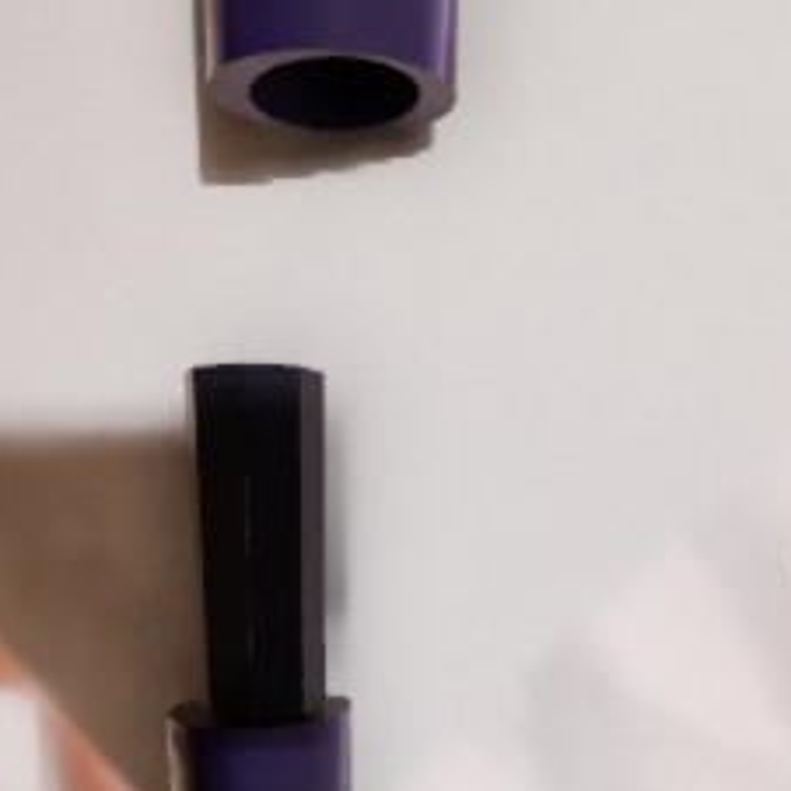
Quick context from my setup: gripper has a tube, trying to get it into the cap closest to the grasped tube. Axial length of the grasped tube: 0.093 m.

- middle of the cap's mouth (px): (334, 95)
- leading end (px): (253, 373)
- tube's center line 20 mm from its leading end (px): (258, 581)
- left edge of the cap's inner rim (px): (247, 94)
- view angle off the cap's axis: 70°
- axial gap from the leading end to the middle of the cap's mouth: 21 mm
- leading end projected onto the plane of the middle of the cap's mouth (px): (246, 113)
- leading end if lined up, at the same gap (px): (333, 369)
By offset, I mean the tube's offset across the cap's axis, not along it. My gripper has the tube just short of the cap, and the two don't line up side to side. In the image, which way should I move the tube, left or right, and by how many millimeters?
Right, 8 mm
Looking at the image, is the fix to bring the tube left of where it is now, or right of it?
The fix is to bring it right.
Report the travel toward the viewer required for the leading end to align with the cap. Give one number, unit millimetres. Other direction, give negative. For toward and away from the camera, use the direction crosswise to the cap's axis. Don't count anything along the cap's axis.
+4
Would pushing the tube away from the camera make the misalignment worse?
Yes
